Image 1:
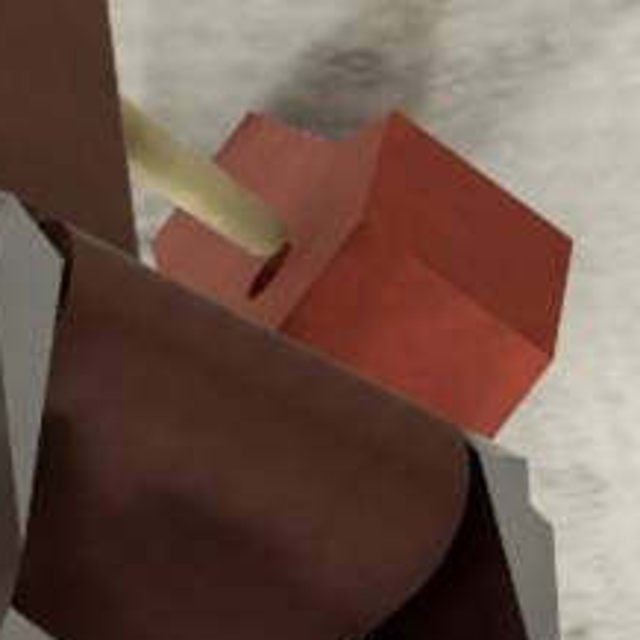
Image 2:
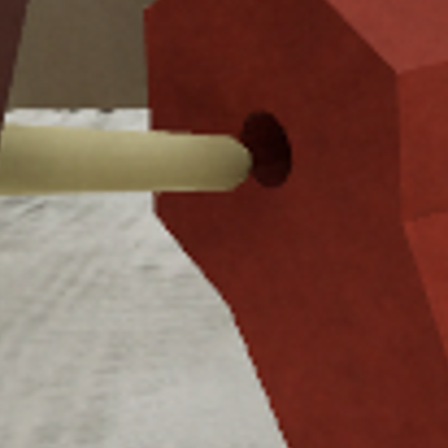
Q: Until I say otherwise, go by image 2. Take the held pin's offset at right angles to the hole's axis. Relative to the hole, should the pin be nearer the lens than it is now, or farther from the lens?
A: Nearer

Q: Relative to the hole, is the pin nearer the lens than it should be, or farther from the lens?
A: Farther

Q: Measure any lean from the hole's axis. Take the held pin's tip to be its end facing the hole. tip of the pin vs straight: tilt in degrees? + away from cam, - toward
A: -2°

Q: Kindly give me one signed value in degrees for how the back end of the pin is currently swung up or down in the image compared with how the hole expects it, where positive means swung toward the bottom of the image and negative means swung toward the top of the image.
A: -13°

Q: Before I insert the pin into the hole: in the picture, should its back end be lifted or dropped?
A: Dropped

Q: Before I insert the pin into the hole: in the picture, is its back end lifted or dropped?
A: Lifted
